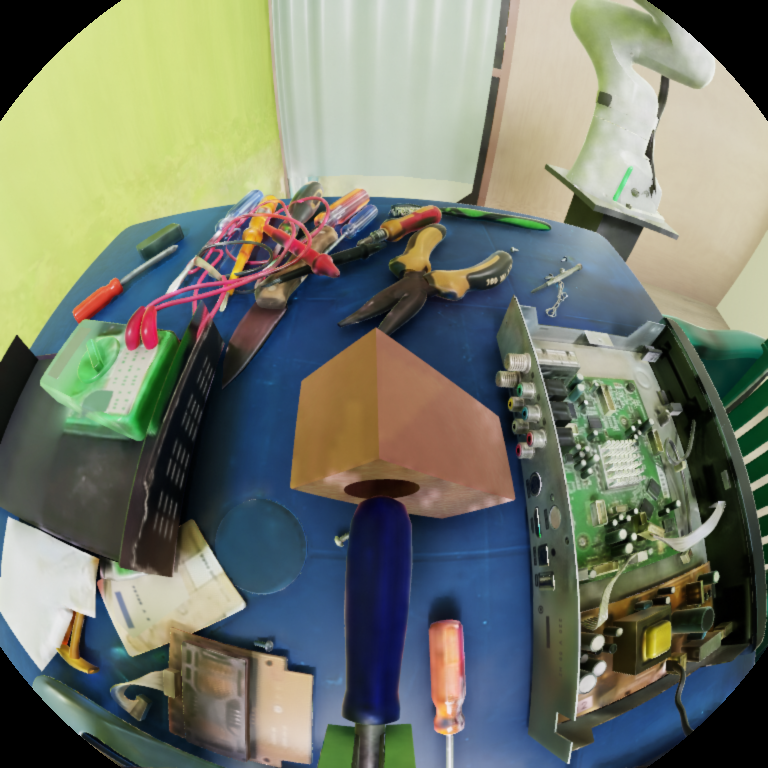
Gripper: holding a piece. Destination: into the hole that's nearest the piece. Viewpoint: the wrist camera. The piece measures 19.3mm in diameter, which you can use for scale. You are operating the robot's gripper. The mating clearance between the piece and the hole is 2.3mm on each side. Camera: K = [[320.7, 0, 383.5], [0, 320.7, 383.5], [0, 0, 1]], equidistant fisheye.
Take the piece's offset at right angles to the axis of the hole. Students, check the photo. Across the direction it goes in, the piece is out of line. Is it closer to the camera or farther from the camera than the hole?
Farther
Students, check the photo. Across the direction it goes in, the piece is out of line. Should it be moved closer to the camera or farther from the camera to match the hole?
Closer
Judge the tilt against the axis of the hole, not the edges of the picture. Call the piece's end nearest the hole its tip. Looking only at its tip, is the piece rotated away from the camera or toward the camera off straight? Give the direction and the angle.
Away from the camera, 8°
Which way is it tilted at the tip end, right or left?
right
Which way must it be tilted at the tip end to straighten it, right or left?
left
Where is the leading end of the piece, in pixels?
(382, 499)
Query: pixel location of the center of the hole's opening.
(381, 490)
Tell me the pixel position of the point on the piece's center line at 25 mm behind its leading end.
(378, 575)
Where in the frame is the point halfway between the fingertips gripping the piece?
(367, 758)
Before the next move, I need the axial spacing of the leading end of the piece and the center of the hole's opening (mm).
2.4
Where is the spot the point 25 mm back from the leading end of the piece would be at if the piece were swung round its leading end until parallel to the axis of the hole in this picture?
(384, 576)
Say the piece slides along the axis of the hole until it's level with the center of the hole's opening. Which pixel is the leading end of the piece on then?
(382, 492)
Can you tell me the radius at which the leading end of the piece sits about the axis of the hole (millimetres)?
2.8
